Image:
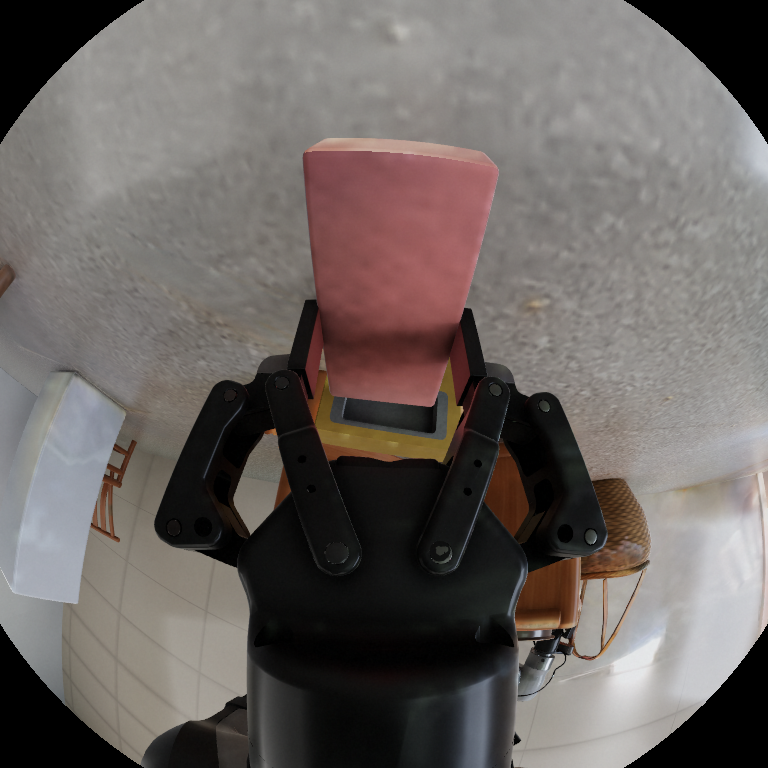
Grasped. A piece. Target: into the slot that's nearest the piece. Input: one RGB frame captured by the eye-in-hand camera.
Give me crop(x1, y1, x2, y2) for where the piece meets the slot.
crop(80, 110, 520, 550)
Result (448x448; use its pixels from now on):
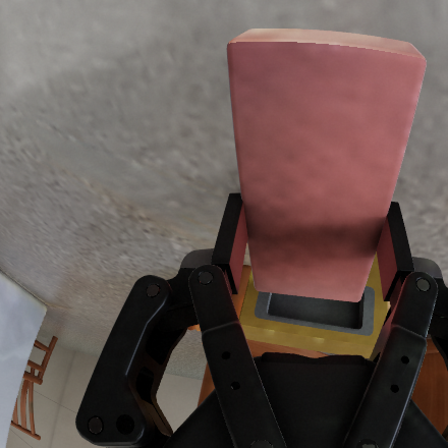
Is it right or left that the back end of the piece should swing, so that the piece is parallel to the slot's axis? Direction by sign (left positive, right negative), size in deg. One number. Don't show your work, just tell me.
-4.7
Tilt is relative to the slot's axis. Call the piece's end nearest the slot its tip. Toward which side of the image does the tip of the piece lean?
Right
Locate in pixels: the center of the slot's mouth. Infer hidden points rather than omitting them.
(316,302)
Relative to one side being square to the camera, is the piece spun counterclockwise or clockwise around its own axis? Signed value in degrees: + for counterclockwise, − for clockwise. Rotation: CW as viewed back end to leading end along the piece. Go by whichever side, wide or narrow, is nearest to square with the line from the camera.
-2.3
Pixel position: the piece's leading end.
(309,280)
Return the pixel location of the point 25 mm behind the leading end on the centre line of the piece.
(311,251)
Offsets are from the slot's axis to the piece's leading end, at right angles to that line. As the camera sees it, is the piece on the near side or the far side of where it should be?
the near side
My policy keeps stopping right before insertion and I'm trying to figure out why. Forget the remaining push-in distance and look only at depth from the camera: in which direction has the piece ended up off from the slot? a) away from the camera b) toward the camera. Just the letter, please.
b
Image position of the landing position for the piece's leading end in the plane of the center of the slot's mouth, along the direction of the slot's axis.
(304,303)
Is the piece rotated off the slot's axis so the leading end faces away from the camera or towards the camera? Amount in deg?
towards, 5.9 degrees
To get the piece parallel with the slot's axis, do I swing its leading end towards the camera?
no
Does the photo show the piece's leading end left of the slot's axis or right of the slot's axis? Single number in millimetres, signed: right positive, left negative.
-7.9
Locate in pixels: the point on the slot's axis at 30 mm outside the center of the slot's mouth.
(323,279)
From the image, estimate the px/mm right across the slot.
1.5
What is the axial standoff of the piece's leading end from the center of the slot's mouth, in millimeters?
30.7 mm
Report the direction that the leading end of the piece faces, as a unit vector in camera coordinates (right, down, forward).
[-0.05, 0.59, 0.80]
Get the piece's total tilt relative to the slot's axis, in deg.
7.5 degrees
